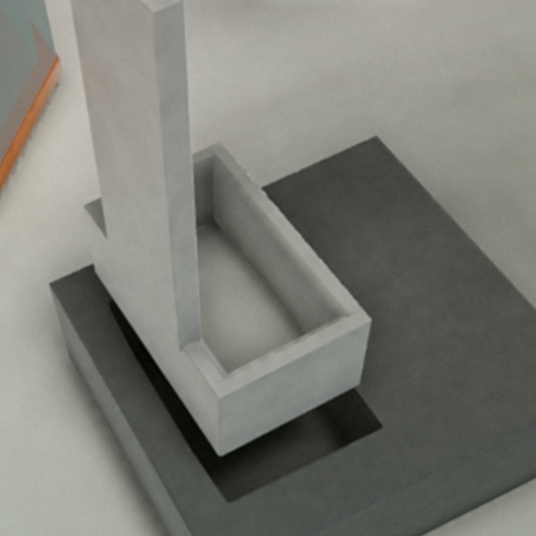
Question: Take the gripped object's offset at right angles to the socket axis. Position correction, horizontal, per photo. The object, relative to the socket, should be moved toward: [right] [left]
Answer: Right
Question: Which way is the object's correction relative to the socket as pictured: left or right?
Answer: Right
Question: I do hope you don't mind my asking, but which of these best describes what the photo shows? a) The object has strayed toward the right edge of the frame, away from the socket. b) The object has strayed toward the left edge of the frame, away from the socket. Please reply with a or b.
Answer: b
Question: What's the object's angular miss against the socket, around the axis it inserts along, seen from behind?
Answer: 2.3 degrees counterclockwise
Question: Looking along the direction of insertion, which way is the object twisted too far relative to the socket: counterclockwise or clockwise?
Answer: counterclockwise
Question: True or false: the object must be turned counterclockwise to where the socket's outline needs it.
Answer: False
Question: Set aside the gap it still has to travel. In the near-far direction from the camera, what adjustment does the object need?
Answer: Move it nearer the camera.
